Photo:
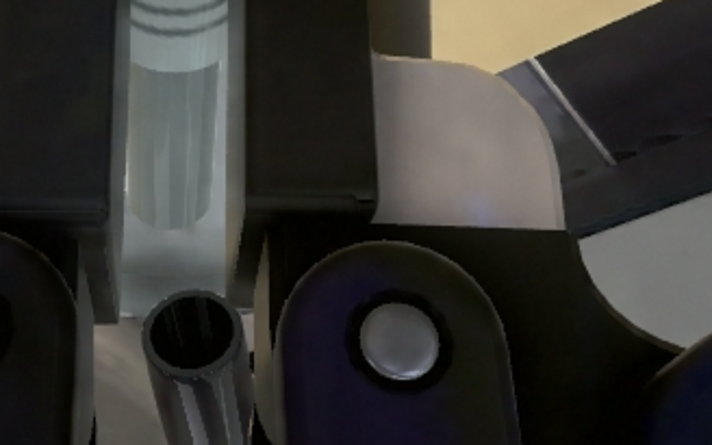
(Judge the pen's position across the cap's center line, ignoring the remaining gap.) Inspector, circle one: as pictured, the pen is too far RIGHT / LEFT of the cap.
Right

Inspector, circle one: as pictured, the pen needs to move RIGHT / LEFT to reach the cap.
Left

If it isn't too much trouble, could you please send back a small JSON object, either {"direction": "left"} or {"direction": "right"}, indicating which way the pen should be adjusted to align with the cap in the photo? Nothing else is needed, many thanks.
{"direction": "left"}

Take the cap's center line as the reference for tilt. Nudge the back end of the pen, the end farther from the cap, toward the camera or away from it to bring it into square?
Away from it

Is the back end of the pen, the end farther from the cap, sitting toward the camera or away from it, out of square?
Toward the camera

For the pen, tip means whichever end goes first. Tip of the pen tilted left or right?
Left

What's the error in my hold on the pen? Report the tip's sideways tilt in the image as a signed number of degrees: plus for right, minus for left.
-8°

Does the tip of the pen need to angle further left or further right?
Further right

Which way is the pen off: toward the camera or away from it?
Toward the camera, 3.1 mm.

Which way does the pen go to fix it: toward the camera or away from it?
Away from the camera, 3.1 mm.
